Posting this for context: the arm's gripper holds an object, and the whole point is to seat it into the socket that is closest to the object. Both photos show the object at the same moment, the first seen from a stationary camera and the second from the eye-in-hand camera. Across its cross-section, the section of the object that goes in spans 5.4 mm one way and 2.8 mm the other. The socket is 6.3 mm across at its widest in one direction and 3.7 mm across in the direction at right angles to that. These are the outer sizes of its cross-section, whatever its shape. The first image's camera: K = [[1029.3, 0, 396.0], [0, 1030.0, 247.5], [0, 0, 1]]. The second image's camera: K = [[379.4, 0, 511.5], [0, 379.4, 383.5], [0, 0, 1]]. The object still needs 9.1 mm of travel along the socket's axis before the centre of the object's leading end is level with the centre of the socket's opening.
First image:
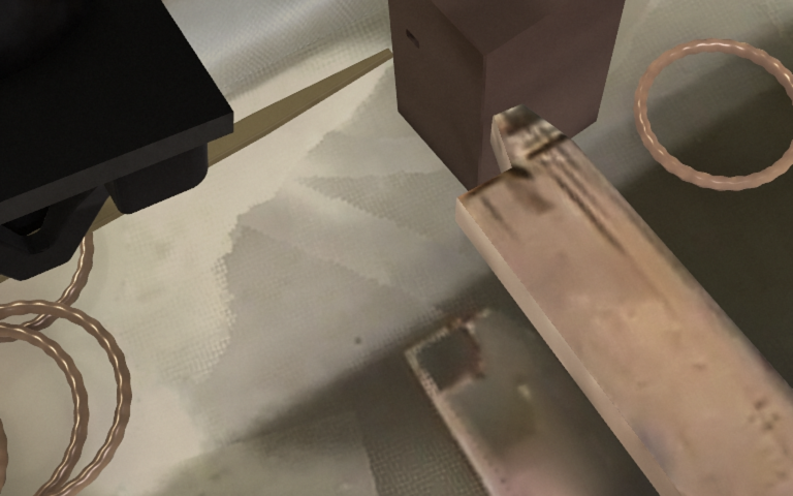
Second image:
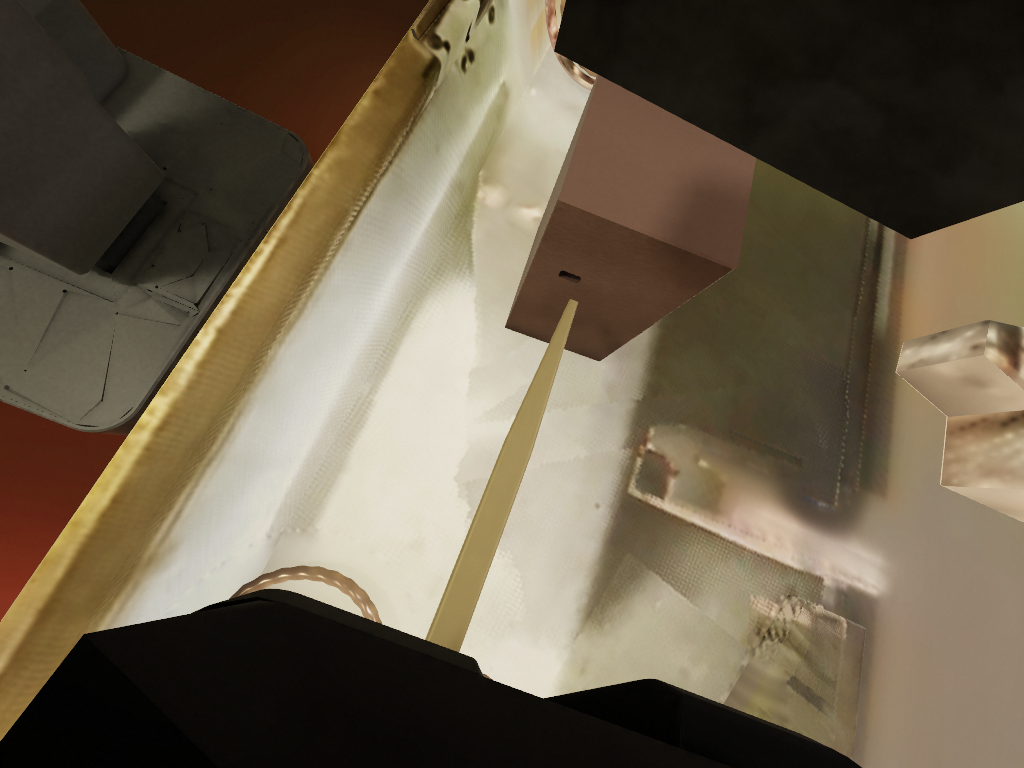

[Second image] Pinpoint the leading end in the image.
(573, 301)
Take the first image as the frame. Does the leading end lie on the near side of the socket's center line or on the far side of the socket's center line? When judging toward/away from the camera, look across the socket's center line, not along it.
near side
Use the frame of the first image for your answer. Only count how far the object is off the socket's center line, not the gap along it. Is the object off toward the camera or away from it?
toward
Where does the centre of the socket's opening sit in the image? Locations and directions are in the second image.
(569, 276)
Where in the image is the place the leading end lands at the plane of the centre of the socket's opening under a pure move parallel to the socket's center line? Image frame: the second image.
(581, 273)
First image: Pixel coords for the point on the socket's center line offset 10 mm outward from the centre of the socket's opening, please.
(384, 56)
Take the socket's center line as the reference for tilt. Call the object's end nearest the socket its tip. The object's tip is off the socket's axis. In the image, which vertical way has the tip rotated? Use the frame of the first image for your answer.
Down
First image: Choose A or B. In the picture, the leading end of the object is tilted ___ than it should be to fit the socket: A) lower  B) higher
A
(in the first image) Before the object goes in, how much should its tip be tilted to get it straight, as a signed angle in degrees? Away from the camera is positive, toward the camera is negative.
+2°
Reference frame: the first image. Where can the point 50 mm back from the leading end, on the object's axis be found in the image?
(233, 138)
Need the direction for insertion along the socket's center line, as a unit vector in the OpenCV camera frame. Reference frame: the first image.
[0.81, -0.55, 0.21]
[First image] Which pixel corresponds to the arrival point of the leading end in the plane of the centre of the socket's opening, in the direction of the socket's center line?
(417, 35)
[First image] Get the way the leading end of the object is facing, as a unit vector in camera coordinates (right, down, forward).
[0.85, -0.50, 0.19]
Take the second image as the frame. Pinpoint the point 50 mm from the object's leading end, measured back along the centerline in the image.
(505, 479)
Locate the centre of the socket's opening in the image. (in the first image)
(412, 38)
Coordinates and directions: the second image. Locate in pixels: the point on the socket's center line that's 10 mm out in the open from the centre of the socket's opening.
(560, 307)
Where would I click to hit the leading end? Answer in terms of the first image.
(390, 52)
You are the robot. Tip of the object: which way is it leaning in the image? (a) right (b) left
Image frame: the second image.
a
